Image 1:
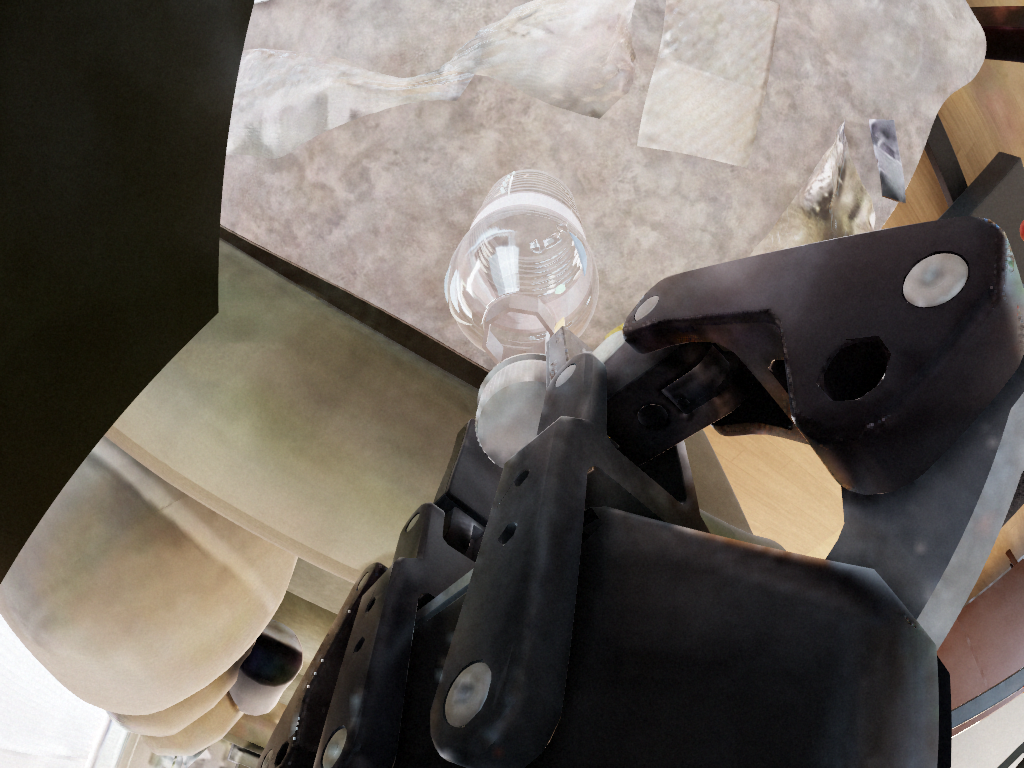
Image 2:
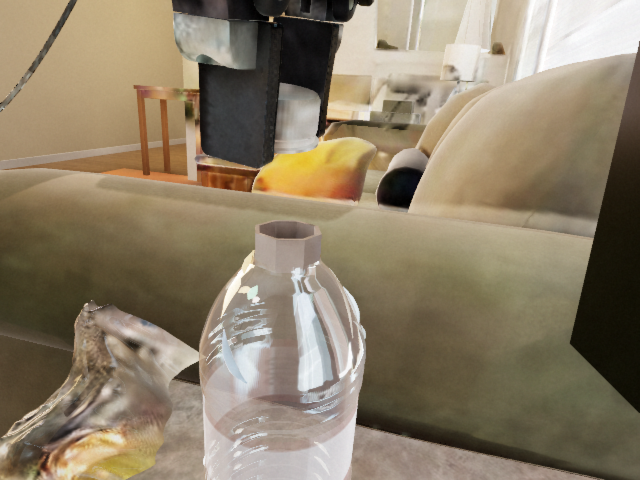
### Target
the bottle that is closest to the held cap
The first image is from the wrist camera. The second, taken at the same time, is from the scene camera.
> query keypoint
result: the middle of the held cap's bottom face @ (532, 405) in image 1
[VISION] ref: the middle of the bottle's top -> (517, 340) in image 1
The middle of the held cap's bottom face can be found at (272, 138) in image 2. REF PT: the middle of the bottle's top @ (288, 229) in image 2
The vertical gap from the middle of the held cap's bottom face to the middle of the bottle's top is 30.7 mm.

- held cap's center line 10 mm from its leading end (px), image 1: (531, 421)
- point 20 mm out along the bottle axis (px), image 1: (514, 373)
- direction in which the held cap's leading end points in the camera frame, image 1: [0.05, -0.37, 0.93]
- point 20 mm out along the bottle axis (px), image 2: (290, 172)
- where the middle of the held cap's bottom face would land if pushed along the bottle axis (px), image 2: (270, 226)
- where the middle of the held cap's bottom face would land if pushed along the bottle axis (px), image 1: (534, 350)
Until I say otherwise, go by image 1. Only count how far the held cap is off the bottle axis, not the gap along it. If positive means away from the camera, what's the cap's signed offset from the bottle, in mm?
+3.3 mm
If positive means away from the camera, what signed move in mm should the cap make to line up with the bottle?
-3.3 mm
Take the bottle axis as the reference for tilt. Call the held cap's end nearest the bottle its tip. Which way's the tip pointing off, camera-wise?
Away from the camera.
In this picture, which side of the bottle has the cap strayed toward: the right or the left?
It has strayed toward the right.
